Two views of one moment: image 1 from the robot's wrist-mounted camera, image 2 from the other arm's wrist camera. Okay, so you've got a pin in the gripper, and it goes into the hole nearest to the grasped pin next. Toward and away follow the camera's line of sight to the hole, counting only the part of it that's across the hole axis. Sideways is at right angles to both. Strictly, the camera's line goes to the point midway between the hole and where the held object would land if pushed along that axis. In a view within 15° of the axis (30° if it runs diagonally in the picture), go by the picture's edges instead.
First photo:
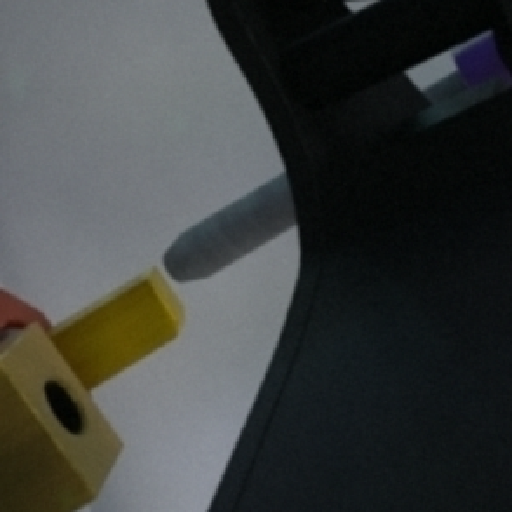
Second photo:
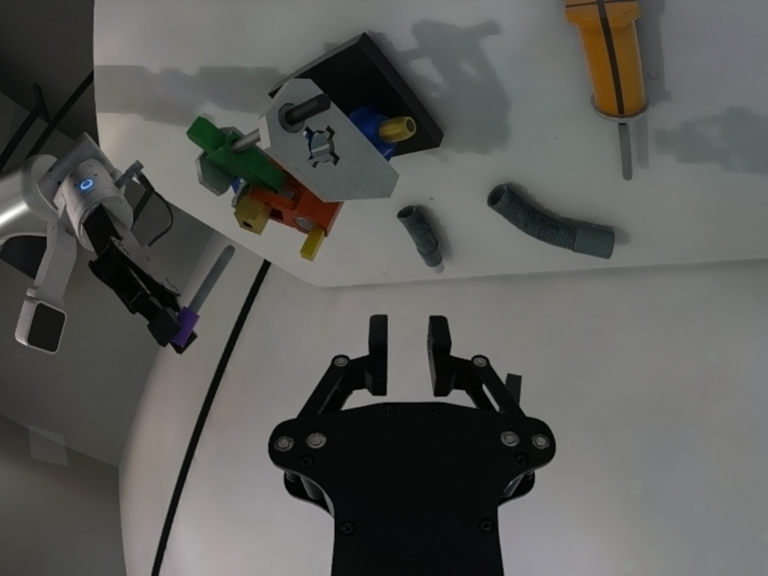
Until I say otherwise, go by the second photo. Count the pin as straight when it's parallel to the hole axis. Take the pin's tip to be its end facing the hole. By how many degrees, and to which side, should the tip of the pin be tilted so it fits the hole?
7° to the left
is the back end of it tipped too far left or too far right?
left
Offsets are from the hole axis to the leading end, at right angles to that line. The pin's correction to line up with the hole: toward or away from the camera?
Away
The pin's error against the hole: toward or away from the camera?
Toward
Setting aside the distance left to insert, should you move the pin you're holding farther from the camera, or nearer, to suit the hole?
Farther
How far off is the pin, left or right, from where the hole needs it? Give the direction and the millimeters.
2.2 mm left
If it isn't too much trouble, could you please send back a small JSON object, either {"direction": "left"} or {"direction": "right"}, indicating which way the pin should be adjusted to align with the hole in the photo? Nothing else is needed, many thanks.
{"direction": "right"}
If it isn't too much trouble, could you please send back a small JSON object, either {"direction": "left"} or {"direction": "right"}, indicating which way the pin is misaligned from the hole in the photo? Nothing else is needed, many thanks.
{"direction": "left"}
